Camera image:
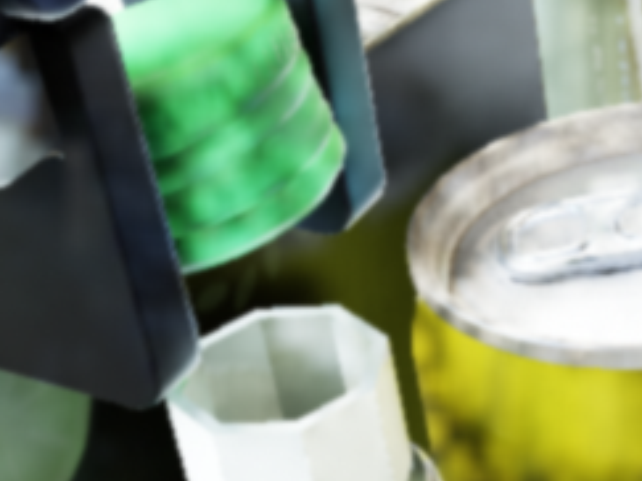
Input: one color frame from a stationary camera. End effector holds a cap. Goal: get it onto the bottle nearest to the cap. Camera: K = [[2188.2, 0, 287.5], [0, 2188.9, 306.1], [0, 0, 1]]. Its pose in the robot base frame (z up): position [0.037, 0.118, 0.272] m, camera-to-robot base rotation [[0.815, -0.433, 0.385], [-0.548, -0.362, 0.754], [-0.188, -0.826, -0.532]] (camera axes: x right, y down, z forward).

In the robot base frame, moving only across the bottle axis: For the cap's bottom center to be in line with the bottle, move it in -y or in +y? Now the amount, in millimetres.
6.1 mm -y

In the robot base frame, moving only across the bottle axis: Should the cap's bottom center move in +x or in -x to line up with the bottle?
-x

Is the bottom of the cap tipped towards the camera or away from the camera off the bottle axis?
towards

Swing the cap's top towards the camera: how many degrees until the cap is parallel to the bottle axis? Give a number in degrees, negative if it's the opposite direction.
8

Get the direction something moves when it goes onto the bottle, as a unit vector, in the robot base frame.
[0.00, 0.00, -1.00]

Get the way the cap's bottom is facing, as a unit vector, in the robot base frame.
[0.08, -0.18, -0.98]

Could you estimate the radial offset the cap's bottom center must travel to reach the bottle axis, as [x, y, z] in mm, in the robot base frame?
[-0.7, -6.1, 0.0]

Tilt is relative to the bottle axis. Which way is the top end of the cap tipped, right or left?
It's tipped left.

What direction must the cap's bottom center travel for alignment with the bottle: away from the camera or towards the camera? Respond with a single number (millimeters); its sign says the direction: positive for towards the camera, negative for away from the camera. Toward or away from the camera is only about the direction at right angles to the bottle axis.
5.8

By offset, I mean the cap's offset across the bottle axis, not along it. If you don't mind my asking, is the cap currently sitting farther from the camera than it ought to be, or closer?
farther
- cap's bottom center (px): (215, 212)
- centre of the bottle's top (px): (275, 366)
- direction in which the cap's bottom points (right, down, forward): [0.35, 0.84, 0.41]

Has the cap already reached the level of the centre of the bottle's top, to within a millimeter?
no
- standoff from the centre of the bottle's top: 13.7 mm
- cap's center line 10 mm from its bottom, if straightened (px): (191, 114)
